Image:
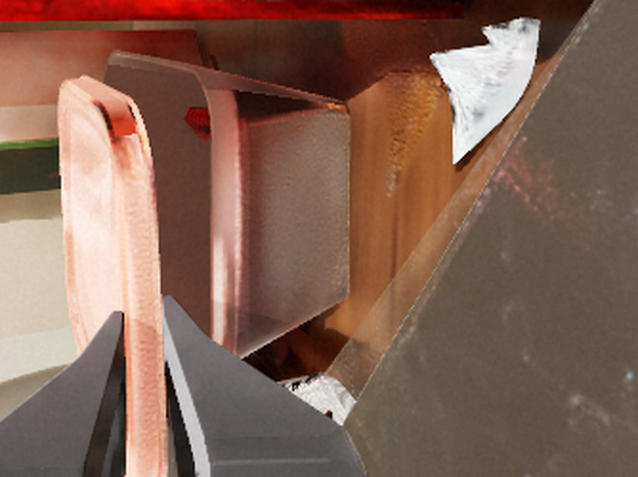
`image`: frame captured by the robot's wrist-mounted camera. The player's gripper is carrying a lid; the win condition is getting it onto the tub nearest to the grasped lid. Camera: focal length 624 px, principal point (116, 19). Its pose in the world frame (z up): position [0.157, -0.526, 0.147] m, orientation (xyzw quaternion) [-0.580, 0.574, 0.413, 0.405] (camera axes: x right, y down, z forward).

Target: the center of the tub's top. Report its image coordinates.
(146, 191)
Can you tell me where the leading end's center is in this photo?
(112, 244)
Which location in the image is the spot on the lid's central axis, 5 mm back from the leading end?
(97, 246)
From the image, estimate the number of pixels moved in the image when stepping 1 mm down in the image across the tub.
2.9
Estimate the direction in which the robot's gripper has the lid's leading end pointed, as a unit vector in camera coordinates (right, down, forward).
[0.97, -0.05, 0.23]
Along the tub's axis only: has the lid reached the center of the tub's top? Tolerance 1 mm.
No
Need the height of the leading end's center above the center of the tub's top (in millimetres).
17.5 mm
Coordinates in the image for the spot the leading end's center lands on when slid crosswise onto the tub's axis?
(99, 195)
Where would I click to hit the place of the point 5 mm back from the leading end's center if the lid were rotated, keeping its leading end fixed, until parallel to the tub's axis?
(97, 245)
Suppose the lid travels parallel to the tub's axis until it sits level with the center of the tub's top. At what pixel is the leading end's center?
(161, 237)
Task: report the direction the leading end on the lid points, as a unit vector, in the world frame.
[0.05, -0.10, -0.99]
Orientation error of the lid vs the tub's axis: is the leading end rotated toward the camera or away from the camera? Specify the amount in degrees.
Toward, 7°
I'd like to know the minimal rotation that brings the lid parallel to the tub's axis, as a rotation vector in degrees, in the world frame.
[6, 3, 0]
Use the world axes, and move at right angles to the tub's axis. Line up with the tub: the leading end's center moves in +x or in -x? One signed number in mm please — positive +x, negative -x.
12.1
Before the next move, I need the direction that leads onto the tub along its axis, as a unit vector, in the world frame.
[0.00, 0.00, -1.00]
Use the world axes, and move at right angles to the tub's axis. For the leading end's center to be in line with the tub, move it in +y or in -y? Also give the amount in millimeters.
+y, 13.5 mm
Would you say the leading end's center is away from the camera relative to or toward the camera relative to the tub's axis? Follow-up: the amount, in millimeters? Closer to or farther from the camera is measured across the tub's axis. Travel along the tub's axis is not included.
Toward, 8.6 mm
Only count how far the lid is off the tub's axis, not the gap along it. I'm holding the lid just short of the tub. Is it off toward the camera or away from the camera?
It's off toward the camera.
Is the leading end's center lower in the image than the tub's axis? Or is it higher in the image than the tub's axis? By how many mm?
Lower, 15.9 mm
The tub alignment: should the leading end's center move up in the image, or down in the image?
Up
